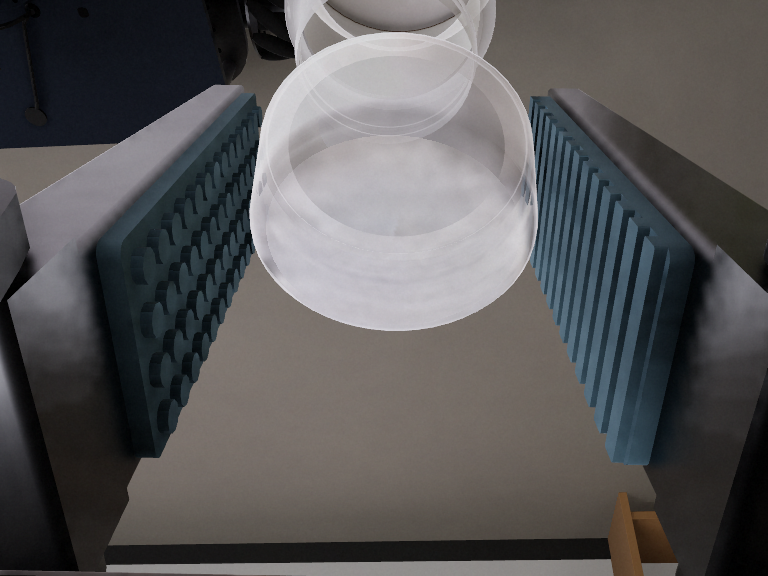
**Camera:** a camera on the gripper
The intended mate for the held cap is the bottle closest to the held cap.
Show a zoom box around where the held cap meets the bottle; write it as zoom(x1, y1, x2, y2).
zoom(120, 0, 500, 380)
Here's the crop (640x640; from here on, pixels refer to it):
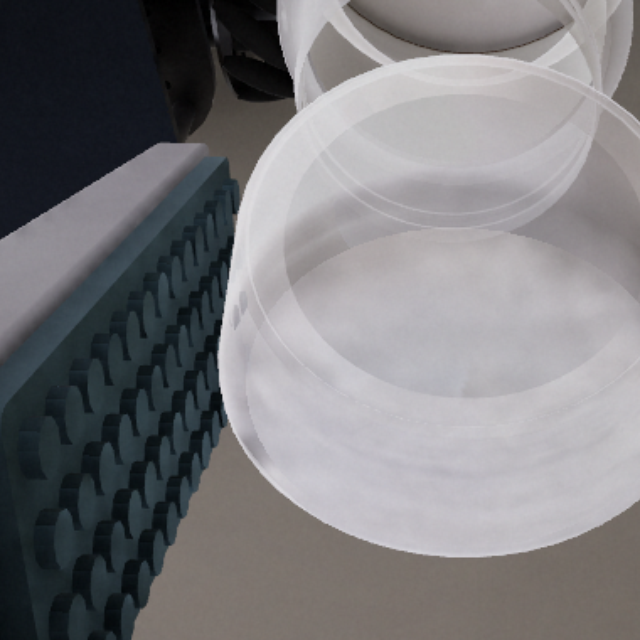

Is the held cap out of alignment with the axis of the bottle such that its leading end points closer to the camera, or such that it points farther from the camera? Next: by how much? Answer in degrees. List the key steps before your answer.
Leading end at (464, 263)
20 mm back along its center line: (458, 406)
If it were straight, that would be at (457, 411)
The difference has a component of 4.3 px closer to the camera
At about 8.81 px/mm, that's 4.3 / 8.81 = 0.5 mm
Its rear end leans asin(0.5 / 20) = 1° that way, so its leading end points farther from the camera
Final answer: 1° farther

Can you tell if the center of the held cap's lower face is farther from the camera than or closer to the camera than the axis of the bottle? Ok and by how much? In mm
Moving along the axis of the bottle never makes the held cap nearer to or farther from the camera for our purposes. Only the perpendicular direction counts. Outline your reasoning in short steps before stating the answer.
Leading end at (464, 263), bottle at (447, 104)
Gap along the axis ≈ 27.4 mm
Pushed straight on, it lands at (472, 110)
Its miss has a component of 4.6 px farther from the camera
Scale that way ≈ 8.35 px/mm
Offset = 4.6 / 8.35 = 0.6 mm
Final answer: 0.6 mm farther

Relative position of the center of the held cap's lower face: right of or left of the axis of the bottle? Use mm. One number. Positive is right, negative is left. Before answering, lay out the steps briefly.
Leading end at (464, 263), bottle at (447, 104)
Gap along the axis ≈ 27.4 mm
Pushed straight on, it lands at (472, 110)
Its miss has a component of 25.2 px right
Scale that way ≈ 9.16 px/mm
Offset = 25.2 / 9.16 = 2.8 mm
Final answer: 2.8
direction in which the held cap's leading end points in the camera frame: [0.04, -0.72, 0.69]
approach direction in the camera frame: [0.04, -0.74, 0.68]
